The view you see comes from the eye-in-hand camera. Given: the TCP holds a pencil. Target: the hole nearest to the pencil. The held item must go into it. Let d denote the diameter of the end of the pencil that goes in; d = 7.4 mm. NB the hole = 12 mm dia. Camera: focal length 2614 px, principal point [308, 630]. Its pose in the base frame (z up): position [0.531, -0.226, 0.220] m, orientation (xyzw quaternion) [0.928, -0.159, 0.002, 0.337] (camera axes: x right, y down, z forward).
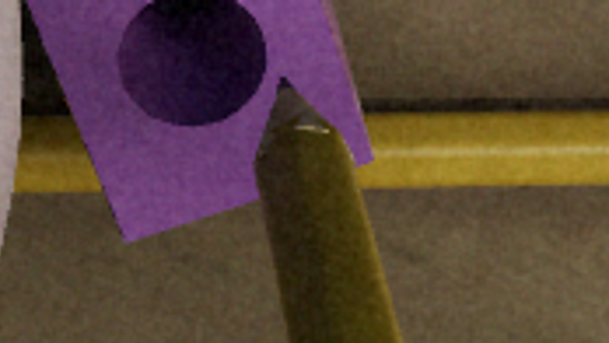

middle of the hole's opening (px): [192, 59]
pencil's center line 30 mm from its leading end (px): [324, 251]
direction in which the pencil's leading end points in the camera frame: [-0.10, -0.57, 0.82]
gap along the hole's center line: 5.7 mm
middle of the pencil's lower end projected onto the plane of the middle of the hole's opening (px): [275, 46]
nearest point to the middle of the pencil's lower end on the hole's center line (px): [198, 92]
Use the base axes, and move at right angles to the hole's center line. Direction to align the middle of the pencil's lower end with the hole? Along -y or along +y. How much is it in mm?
+y, 1.3 mm
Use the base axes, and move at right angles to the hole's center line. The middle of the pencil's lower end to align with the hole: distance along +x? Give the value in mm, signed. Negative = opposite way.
-6.6
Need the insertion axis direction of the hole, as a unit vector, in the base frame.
[0.00, 0.00, -1.00]
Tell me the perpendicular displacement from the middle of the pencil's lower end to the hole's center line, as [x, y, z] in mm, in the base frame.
[-6.6, 1.3, 0.0]
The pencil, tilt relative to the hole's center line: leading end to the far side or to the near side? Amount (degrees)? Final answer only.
far side, 4.3°
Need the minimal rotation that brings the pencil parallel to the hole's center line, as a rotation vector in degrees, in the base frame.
[4, -1, 0]
